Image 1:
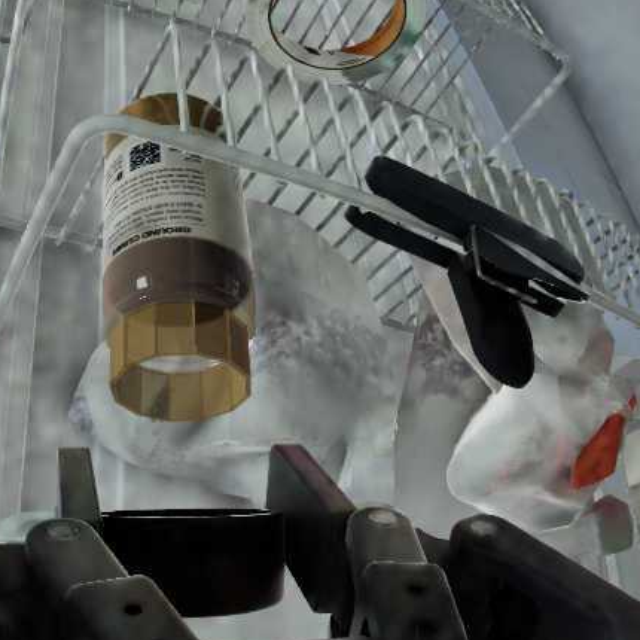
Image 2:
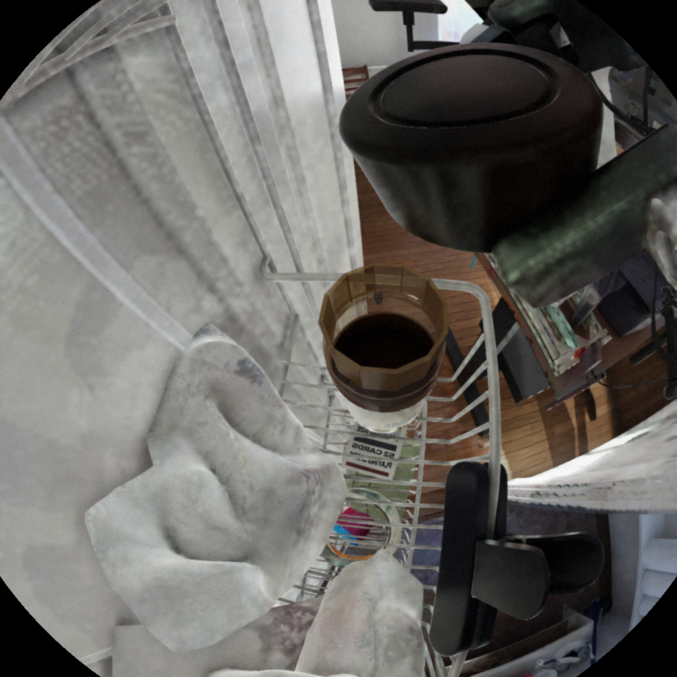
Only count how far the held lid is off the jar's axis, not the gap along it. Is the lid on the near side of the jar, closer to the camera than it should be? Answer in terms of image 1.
Yes
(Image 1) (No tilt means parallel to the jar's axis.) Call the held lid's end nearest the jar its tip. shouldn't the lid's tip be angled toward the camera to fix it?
no
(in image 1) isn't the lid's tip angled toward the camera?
yes
